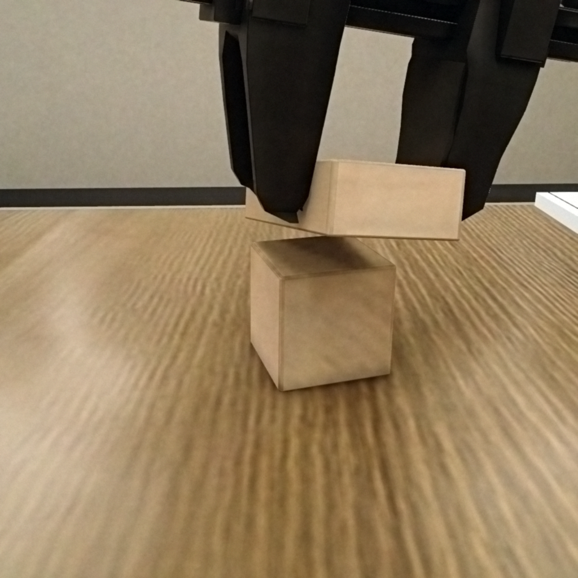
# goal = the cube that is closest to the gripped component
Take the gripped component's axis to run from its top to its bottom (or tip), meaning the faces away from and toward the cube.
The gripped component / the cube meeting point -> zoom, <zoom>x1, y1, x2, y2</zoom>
<zoom>210, 70, 500, 360</zoom>
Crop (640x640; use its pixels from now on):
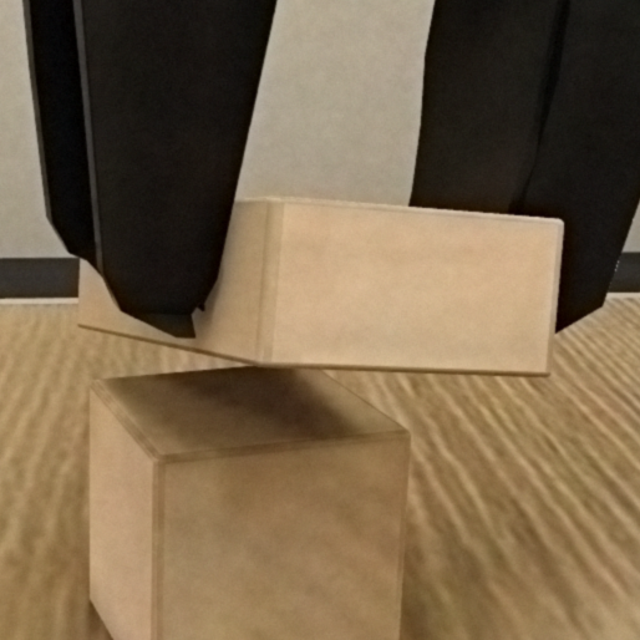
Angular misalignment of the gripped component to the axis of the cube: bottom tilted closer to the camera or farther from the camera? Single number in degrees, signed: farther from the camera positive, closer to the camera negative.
-12
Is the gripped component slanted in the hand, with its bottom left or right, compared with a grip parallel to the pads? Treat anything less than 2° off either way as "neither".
neither
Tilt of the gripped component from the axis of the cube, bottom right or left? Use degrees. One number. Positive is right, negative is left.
-3
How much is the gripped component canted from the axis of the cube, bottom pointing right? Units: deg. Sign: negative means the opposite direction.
-3
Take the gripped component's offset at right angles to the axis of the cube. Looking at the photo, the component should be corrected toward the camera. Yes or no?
No
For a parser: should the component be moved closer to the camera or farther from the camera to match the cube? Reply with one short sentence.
It should be moved farther from the camera.
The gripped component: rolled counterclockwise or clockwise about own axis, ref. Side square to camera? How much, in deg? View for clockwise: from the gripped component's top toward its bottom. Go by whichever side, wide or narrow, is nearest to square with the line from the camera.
23° counterclockwise
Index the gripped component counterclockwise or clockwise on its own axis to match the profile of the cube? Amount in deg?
2° clockwise
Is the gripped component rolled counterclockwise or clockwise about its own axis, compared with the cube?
Counterclockwise
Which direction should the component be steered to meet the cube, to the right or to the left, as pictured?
It should be steered to the left.
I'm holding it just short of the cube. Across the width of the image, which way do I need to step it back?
To the left.
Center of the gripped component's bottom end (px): (277, 348)
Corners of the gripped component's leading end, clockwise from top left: (74, 327), (286, 336), (554, 378), (261, 368)
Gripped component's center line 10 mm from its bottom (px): (283, 254)
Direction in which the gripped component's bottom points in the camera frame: [-0.06, 0.99, 0.15]
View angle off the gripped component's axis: 87°
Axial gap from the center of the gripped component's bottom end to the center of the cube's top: 8.7 mm
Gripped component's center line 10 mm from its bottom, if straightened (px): (278, 255)
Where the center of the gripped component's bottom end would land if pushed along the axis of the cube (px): (275, 426)
